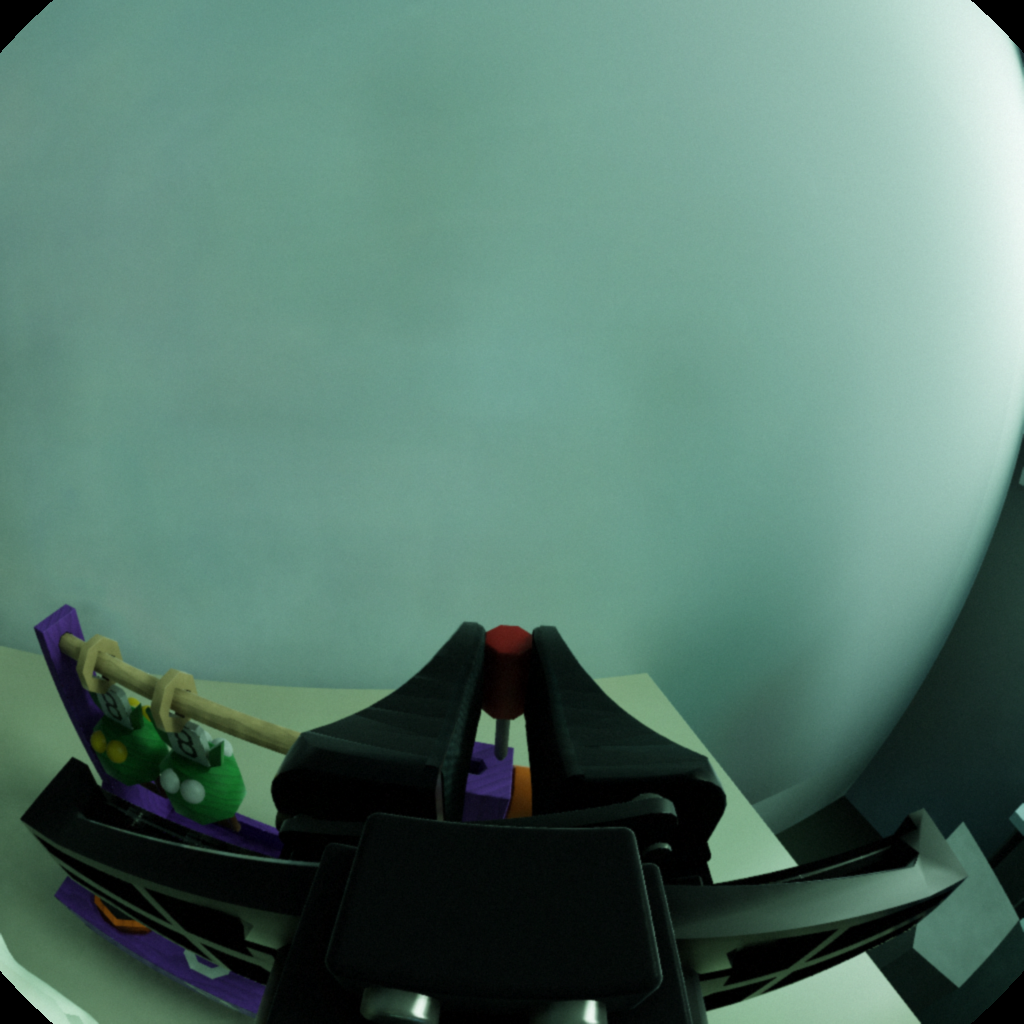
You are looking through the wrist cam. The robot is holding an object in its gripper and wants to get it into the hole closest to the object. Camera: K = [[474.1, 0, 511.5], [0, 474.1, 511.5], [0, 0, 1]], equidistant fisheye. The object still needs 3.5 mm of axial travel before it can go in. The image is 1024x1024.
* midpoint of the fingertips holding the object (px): (507, 654)
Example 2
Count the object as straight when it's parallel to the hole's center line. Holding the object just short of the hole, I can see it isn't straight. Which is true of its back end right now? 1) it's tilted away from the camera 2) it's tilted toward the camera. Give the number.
2
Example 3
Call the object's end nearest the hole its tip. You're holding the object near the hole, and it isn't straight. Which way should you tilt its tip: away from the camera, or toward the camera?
toward
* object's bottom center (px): (500, 758)
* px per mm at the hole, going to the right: 3.2
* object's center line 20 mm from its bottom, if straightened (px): (511, 715)
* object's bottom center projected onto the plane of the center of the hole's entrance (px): (498, 765)
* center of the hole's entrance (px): (474, 765)
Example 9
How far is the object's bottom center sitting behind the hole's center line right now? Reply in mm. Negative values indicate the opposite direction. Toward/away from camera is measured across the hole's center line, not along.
2.5
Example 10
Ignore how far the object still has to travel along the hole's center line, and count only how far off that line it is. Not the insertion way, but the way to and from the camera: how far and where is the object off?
2.5 mm too far from the camera
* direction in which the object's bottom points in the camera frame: [-0.06, 0.93, 0.36]
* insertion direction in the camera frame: [-0.18, 0.93, 0.33]
